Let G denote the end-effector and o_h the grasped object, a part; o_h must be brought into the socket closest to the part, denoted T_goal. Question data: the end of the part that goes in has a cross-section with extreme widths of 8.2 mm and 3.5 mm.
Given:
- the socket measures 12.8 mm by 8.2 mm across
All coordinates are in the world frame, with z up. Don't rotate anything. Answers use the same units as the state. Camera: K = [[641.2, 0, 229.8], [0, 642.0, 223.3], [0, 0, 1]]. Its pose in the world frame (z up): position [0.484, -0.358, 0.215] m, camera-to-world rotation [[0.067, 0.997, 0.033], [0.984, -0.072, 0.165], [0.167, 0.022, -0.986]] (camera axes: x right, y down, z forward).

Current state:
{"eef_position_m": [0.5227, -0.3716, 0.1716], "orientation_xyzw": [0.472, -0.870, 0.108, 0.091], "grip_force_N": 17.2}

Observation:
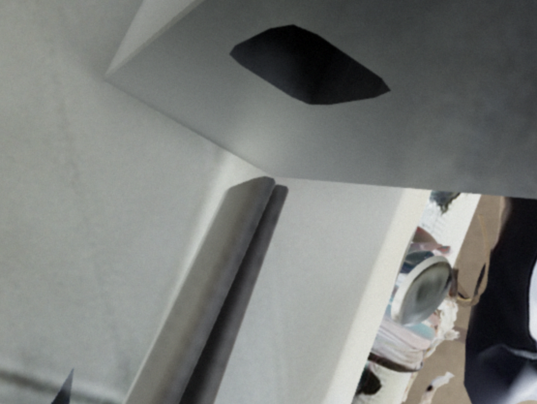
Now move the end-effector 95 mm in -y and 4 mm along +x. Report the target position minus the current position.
[0.0040, -0.0950, 0.0000]

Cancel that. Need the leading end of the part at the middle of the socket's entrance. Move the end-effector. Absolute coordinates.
[0.5151, -0.3696, 0.1796]
